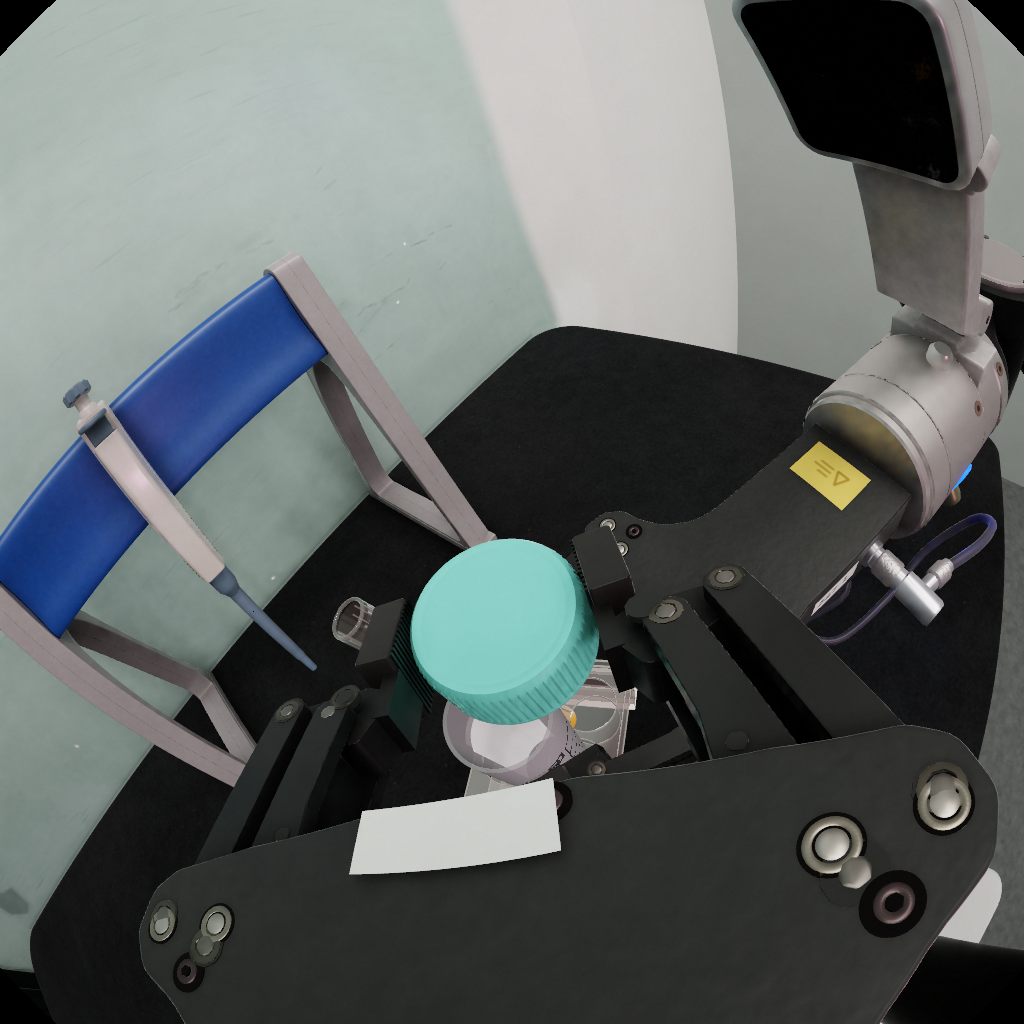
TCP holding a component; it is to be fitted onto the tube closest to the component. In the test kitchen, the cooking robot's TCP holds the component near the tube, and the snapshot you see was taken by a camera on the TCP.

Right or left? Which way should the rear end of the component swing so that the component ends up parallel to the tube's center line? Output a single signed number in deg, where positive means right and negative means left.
+3
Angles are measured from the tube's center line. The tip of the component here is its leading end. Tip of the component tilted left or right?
Right
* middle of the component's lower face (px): (513, 642)
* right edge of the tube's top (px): (553, 712)
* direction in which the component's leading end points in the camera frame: [0.31, 0.62, 0.72]
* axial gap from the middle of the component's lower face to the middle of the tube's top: 24.9 mm
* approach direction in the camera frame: [0.26, 0.62, 0.74]
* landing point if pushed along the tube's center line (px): (540, 682)
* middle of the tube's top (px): (496, 717)
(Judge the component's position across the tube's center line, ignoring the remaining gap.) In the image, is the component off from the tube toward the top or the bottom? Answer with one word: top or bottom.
top
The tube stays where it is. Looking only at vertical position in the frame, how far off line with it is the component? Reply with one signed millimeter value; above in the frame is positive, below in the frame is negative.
+8.1 mm
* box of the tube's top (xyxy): [442, 665, 552, 773]
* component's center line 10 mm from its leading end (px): (496, 620)
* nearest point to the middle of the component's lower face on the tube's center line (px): (459, 684)
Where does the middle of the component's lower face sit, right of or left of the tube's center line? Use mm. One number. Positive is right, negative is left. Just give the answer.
+11.1
